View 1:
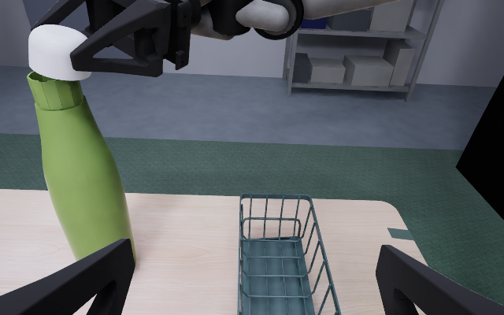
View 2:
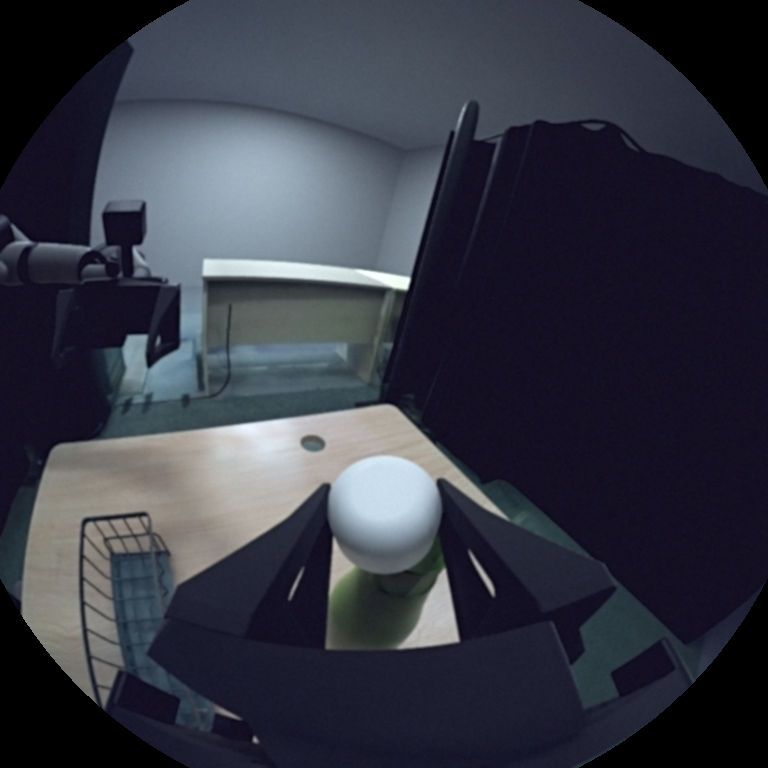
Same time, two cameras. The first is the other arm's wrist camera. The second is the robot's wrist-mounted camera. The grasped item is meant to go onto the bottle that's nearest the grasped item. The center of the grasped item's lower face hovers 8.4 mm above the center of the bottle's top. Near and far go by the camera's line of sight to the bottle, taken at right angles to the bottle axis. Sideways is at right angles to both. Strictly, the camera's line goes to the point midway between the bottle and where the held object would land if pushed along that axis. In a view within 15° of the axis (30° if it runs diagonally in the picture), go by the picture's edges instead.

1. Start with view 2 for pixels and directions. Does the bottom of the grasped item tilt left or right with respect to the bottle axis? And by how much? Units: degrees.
Right, 8°
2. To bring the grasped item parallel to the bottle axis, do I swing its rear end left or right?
Right
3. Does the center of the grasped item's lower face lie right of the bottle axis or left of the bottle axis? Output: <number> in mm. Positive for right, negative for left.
-16
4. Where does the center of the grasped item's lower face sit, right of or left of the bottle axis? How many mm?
Left, 16 mm
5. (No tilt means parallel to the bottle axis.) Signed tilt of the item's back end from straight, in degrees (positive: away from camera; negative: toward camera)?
-15°
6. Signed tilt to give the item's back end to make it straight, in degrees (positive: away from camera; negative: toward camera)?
+15°
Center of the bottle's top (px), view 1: (52, 73)
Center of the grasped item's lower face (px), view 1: (61, 68)
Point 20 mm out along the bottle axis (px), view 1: (45, 49)
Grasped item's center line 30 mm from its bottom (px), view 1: (62, 31)
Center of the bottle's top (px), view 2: (416, 540)
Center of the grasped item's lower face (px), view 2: (384, 526)
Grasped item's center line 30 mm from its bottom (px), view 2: (384, 491)
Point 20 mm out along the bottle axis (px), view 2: (431, 516)
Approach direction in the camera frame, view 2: [-0.23, 0.86, 0.46]
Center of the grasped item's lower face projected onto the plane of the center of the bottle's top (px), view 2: (380, 536)
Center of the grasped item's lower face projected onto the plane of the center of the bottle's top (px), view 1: (64, 78)
